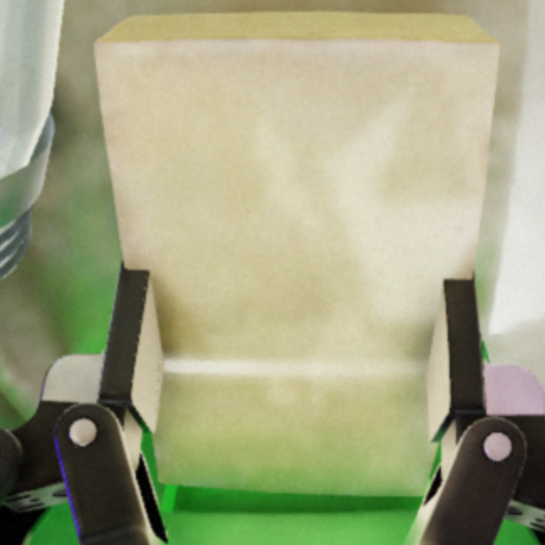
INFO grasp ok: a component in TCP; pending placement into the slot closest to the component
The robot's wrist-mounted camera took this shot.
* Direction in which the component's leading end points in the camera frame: [0.05, 0.89, 0.44]
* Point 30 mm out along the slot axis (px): (291, 397)
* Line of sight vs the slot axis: 38 degrees
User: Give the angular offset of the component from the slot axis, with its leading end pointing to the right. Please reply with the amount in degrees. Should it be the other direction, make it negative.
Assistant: -4
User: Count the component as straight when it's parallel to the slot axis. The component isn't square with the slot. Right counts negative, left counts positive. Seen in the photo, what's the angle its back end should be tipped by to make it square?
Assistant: 4°
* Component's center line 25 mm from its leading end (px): (296, 391)
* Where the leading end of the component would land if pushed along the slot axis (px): (294, 473)
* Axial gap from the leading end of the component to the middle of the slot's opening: 5.7 mm
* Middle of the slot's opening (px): (297, 472)
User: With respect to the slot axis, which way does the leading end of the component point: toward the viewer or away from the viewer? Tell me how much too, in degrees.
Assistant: 3 degrees toward
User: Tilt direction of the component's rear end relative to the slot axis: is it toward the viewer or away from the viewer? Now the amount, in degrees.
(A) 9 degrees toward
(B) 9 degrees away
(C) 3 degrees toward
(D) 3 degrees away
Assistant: D
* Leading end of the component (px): (293, 460)
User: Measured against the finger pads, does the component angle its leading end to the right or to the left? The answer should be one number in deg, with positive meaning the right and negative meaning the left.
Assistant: 0
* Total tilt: 5 degrees
